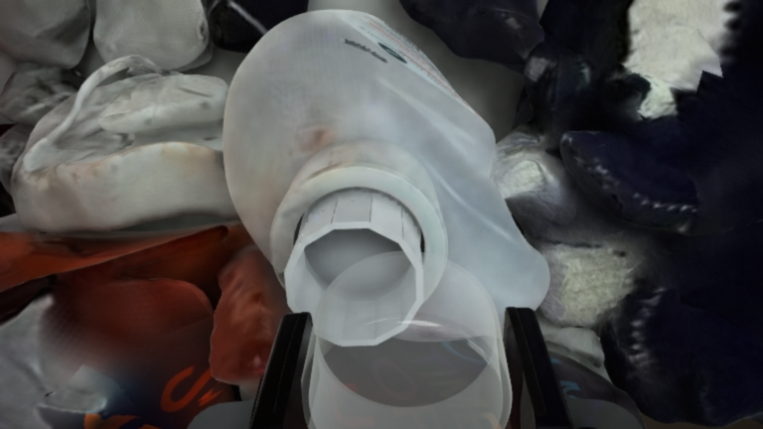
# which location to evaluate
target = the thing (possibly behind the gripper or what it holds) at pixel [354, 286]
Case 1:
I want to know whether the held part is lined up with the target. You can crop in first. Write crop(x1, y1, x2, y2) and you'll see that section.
crop(230, 69, 590, 429)
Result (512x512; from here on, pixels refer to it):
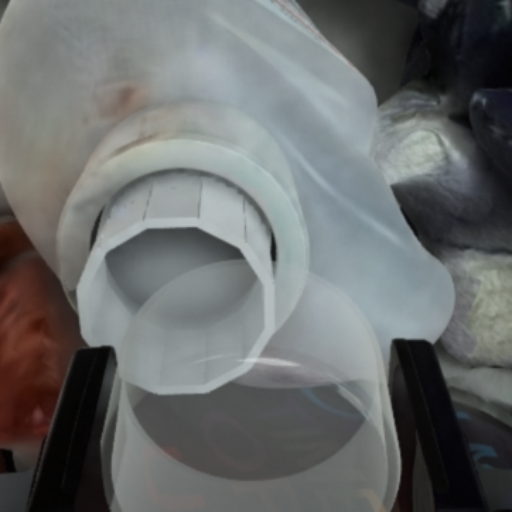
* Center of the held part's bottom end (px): (249, 378)
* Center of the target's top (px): (176, 310)
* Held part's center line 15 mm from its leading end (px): (250, 433)
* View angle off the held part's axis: 34°
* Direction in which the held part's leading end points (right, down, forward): [0.04, -0.38, 0.93]
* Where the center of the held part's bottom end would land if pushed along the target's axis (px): (246, 317)
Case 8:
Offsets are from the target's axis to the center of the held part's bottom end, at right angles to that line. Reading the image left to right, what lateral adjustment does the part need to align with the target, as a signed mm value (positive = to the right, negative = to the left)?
-13.9 mm
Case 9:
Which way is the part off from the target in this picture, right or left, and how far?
Right, 13.9 mm
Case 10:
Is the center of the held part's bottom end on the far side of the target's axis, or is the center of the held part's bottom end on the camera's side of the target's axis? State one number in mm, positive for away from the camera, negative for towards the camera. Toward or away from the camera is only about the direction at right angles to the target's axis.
+1.2
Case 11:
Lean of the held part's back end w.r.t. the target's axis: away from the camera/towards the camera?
Away
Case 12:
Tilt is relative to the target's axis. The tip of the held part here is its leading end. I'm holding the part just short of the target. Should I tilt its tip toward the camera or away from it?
Away from the camera.
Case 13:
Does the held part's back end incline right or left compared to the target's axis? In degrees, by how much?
1° left
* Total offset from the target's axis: 14.0 mm
